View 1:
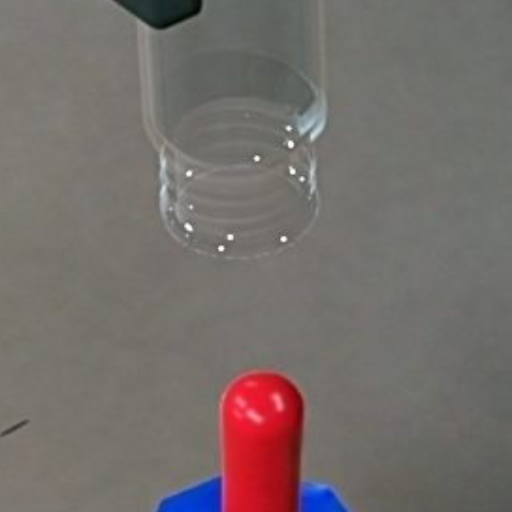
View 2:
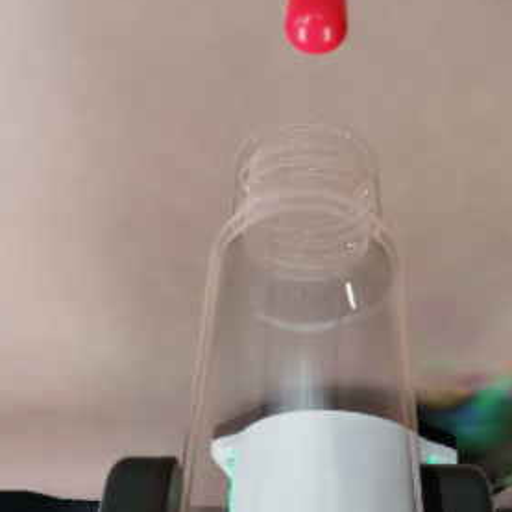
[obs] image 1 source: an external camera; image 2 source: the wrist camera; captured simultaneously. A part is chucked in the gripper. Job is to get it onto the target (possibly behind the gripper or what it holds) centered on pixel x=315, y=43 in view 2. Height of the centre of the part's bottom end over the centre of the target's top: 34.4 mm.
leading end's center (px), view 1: [239, 209]
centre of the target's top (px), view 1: [262, 388]
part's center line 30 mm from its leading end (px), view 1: [232, 50]
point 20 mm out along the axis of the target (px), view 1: [263, 300]
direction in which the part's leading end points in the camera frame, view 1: [0.07, 0.74, 0.67]
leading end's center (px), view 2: [306, 167]
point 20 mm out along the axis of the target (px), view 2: [311, 122]
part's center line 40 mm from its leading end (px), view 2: [302, 419]
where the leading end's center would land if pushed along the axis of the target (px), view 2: [314, 20]
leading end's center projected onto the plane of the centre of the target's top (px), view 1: [239, 362]

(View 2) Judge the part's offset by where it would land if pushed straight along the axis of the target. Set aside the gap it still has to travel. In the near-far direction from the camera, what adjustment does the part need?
Move it farther from the camera.

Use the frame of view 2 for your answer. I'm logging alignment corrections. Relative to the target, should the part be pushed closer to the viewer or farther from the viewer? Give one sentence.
It should be pushed farther from the viewer.

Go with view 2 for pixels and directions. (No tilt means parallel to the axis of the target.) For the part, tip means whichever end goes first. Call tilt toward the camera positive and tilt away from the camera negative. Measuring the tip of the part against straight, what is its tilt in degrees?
-7°

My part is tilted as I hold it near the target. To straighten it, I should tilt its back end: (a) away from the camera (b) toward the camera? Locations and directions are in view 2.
a

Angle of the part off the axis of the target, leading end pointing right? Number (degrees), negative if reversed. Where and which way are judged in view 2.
-1

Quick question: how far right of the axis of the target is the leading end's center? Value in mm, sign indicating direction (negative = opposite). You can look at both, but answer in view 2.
-0.4

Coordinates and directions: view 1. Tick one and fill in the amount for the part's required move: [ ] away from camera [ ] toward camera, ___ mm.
Toward camera, 5.0 mm

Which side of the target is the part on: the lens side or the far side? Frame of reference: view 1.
the far side

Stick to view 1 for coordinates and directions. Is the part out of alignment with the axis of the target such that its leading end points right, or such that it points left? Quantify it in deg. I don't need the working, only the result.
right, 2 degrees
